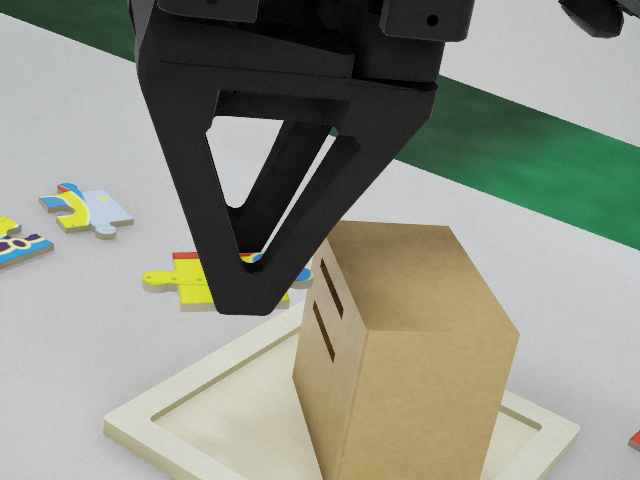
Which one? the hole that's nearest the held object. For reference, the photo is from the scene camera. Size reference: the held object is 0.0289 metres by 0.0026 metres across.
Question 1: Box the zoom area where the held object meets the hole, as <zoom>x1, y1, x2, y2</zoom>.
<zoom>100, 140, 400, 440</zoom>
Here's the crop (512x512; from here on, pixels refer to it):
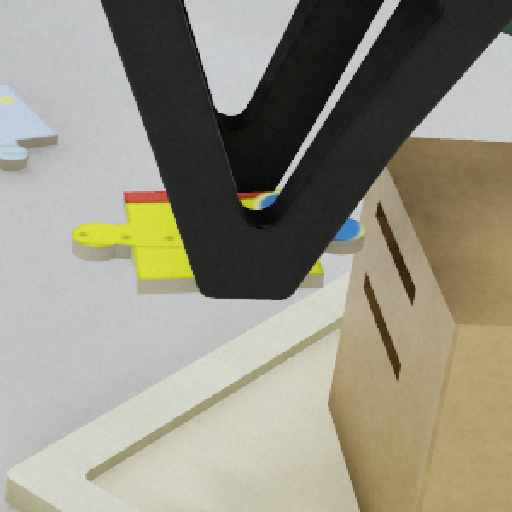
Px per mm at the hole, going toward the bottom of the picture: 6.1
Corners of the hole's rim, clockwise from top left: (378, 199), (415, 289), (412, 307), (375, 216)
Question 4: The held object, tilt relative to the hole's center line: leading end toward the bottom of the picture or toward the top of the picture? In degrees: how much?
Up, 4°
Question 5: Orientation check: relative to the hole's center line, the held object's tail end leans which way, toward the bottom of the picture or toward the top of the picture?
Down
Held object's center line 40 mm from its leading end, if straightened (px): (119, 225)
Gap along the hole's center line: 5.6 mm
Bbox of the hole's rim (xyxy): [375, 199, 415, 307]
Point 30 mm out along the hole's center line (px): (215, 244)
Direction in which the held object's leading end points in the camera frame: [0.98, -0.02, 0.21]
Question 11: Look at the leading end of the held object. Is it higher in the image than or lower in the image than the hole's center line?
Higher
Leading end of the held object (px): (364, 235)
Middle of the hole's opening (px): (394, 251)
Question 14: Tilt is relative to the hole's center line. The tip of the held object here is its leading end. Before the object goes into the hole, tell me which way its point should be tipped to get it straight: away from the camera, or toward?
Away
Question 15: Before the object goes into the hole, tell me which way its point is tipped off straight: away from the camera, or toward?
Toward
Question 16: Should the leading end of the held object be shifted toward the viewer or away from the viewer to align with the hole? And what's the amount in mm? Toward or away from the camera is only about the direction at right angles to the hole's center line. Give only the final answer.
Away, 1.2 mm
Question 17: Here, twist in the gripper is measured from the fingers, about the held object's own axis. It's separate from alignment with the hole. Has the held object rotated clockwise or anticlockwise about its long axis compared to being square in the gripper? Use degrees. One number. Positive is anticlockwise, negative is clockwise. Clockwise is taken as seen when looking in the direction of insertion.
1
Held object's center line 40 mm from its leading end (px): (118, 241)
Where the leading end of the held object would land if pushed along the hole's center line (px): (397, 236)
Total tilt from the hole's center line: 4°
